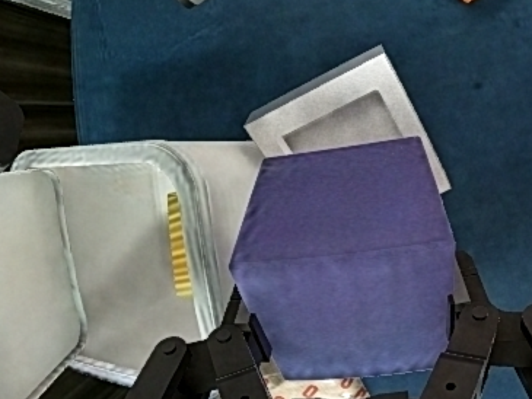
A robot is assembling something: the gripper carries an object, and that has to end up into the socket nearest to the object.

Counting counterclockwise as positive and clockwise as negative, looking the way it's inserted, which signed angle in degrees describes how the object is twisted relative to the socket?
-19°
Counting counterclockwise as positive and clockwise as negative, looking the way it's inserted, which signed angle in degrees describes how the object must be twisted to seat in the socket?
19°
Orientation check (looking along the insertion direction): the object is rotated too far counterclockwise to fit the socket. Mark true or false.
False
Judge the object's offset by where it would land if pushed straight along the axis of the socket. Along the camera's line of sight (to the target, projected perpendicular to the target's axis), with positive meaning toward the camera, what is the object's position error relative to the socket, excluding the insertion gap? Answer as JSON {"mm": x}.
{"mm": 12}
